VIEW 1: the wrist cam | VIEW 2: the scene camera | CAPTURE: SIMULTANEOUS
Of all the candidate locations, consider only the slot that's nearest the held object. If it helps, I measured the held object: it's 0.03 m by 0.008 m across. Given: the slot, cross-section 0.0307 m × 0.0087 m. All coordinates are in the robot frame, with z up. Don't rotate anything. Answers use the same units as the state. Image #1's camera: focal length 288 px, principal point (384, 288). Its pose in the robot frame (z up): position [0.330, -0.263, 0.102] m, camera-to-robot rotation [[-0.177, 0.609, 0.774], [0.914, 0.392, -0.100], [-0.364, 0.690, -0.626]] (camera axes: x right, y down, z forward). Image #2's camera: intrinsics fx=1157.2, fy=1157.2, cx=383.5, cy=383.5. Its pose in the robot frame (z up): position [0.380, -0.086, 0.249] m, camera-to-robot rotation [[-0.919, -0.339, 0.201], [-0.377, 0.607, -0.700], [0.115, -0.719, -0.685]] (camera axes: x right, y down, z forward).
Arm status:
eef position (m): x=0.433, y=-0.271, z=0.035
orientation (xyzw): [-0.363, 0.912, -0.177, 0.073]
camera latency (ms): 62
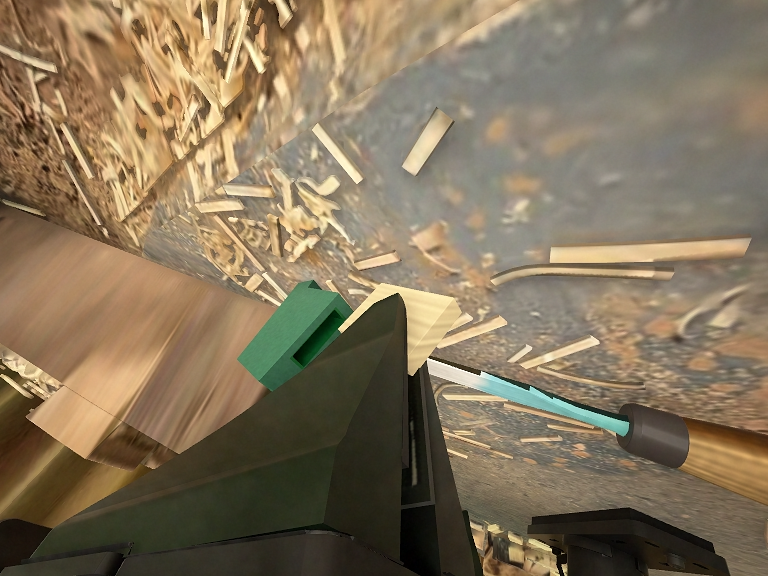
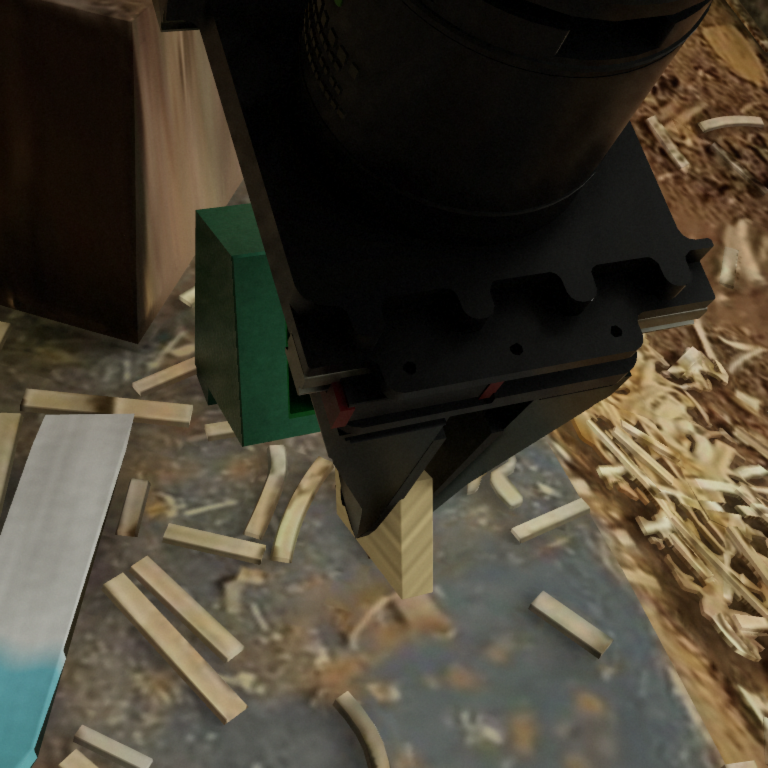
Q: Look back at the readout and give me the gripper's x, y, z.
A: x=0.433, y=-0.271, z=0.035

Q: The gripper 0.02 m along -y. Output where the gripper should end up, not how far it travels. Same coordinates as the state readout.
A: x=0.433, y=-0.291, z=0.035
